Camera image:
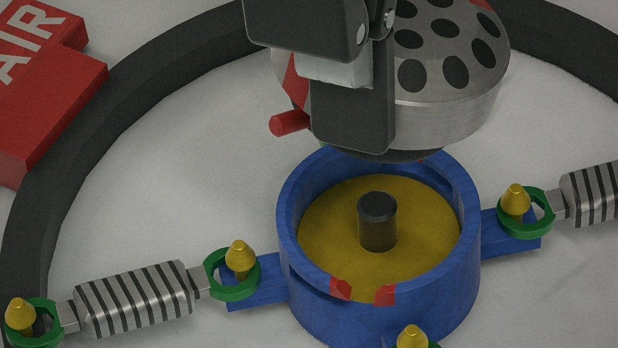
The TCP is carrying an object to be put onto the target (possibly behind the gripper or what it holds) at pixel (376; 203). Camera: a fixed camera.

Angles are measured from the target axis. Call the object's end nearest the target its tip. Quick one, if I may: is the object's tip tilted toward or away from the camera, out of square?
Toward

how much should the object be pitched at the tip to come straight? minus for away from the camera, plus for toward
-8°

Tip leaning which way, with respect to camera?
Toward the camera.

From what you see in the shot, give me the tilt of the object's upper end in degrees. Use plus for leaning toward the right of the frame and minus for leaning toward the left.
16°

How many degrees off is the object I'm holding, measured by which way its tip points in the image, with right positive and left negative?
-16°

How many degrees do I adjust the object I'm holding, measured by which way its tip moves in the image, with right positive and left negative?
16°
